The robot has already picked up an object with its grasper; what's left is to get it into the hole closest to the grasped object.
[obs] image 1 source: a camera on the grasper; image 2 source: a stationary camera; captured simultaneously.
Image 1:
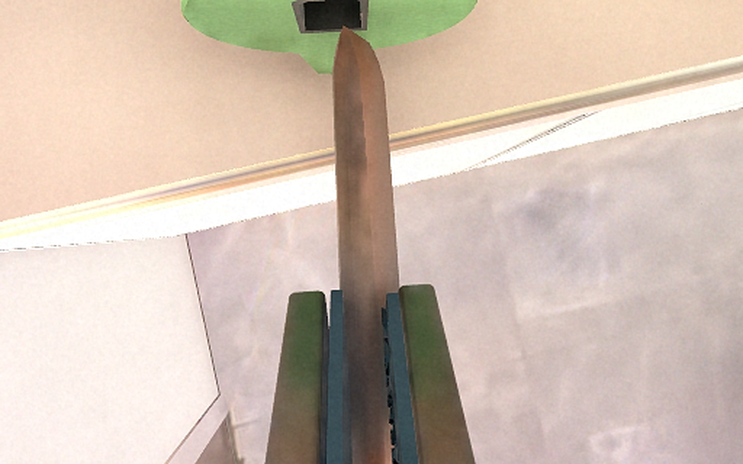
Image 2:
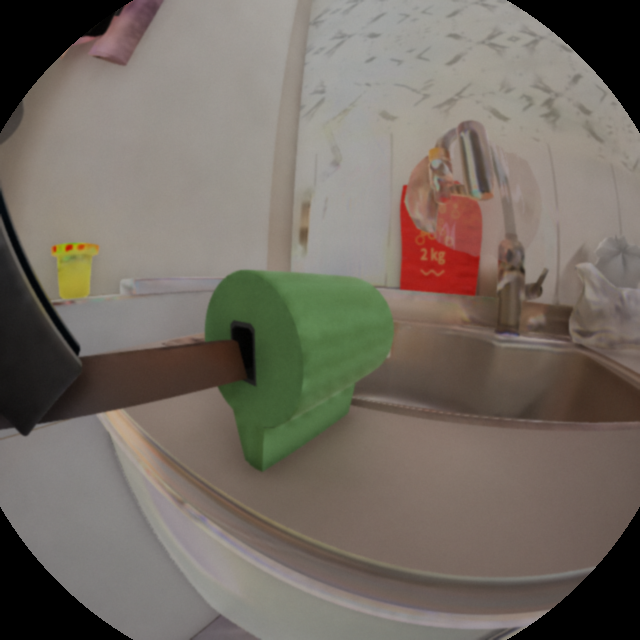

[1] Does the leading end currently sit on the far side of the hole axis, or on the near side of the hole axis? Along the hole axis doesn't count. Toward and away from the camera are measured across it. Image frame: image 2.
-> Near side

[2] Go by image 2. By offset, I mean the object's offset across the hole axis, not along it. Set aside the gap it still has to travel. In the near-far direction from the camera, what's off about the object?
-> It's too near the camera.

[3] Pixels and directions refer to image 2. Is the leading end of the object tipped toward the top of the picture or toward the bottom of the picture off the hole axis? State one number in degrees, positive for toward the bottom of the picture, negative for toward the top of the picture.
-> 2

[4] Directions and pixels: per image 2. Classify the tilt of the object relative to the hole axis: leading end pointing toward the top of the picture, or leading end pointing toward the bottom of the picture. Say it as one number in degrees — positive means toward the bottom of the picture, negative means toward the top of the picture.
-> 2
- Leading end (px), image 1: [355, 33]
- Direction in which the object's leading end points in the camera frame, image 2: [0.60, -0.06, 0.80]
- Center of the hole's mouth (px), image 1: [331, 15]
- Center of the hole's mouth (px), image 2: [242, 352]

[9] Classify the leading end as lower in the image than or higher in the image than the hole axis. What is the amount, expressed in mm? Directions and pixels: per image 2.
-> Lower, 1.9 mm

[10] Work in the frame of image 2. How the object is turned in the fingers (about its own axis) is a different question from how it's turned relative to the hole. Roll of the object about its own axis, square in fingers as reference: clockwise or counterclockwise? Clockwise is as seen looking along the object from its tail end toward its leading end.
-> Counterclockwise
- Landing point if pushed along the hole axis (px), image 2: [250, 356]
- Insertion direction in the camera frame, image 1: [-0.06, -1.00, -0.02]

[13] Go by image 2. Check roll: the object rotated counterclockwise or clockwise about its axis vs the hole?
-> Counterclockwise

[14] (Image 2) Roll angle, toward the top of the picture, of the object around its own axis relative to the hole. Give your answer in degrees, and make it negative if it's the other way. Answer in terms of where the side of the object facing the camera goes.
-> 25
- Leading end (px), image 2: [242, 358]
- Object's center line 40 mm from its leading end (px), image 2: [106, 383]
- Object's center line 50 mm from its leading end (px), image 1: [370, 311]
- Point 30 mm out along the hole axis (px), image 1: [341, 183]
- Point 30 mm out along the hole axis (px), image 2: [152, 372]
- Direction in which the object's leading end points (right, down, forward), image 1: [-0.05, -1.00, 0.02]
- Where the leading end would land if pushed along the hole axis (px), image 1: [354, 15]

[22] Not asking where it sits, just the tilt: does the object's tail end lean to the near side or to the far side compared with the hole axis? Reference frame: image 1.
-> Near side

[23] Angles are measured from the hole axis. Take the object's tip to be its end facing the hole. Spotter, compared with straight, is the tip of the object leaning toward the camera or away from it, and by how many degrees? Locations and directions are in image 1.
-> Away from the camera, 2°

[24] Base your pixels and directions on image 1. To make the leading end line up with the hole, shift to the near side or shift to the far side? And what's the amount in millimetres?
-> Near side, 0.5 mm
